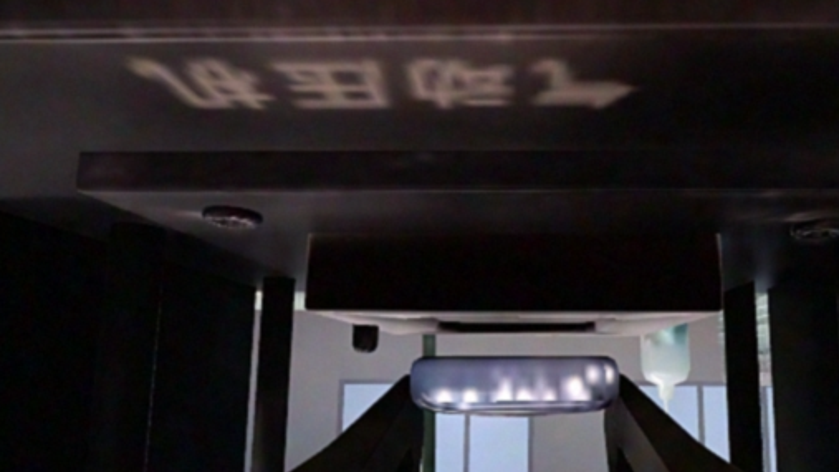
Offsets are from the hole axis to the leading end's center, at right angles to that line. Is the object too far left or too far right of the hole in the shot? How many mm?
Left, 0.7 mm
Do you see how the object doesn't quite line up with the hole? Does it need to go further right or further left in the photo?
It needs to go further right.
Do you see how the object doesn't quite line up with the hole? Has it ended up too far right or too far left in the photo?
It's ended up too far left.
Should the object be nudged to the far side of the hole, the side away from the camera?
Yes
